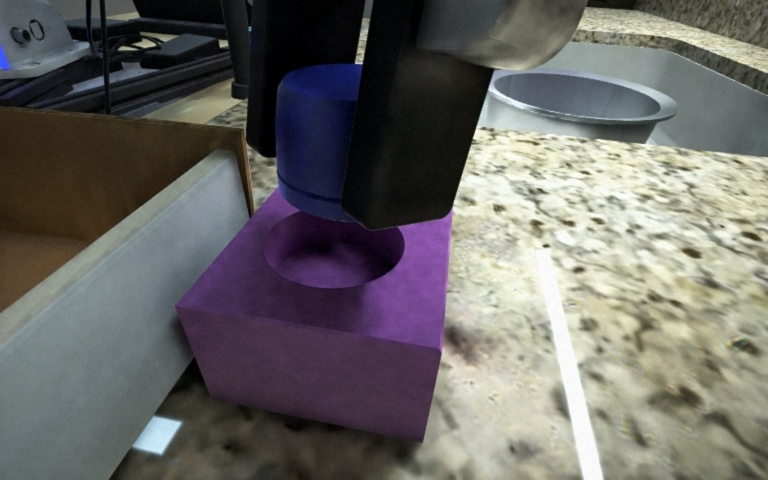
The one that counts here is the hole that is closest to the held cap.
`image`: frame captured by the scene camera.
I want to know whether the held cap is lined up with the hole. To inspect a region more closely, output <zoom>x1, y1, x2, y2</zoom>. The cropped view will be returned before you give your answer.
<zoom>200, 0, 540, 340</zoom>
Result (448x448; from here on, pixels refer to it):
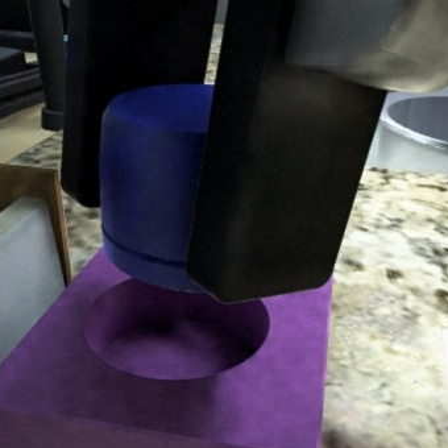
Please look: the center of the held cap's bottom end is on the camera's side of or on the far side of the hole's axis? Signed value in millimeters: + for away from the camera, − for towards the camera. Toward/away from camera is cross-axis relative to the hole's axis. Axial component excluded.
0
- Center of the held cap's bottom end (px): (203, 243)
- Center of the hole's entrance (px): (178, 317)
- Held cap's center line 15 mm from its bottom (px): (203, 151)
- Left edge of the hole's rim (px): (84, 318)
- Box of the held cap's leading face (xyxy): [104, 202, 300, 297]
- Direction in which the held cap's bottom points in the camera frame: [-0.04, 0.80, 0.60]
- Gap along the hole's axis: 15 mm
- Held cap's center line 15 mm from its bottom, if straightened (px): (203, 151)
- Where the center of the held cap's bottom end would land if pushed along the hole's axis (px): (203, 315)
